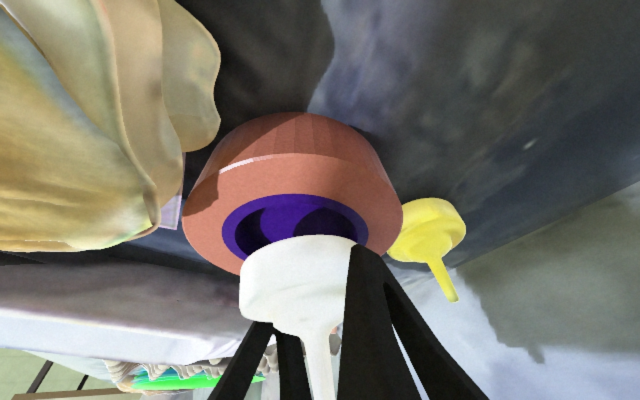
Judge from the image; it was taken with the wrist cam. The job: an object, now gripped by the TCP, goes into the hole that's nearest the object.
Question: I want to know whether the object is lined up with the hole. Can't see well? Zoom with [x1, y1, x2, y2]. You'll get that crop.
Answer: [120, 80, 440, 400]
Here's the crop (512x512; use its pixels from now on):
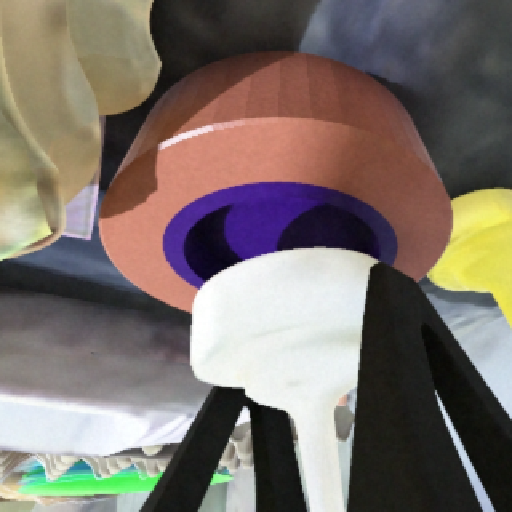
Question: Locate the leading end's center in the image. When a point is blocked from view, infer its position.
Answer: (297, 295)
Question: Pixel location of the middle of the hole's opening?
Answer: (286, 260)
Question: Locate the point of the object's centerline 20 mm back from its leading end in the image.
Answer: (308, 372)
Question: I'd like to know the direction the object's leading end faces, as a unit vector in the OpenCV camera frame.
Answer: [-0.18, -0.75, 0.63]
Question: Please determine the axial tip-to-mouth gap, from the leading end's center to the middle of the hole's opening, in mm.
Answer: 9.5
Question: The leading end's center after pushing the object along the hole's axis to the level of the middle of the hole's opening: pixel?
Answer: (296, 267)
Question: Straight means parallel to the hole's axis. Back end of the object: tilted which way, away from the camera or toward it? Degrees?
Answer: Away from the camera, 3.4°
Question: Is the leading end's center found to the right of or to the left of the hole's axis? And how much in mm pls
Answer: 3.2 mm right
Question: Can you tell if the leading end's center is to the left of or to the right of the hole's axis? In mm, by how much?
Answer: 3.2 mm right
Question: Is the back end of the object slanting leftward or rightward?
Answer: It slants rightward.
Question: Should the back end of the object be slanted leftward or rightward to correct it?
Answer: It should be slanted leftward.
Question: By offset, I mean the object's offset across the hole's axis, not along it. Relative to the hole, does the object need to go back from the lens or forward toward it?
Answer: Forward toward the lens, 4.0 mm.
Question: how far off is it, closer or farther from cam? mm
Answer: farther, 4.0 mm
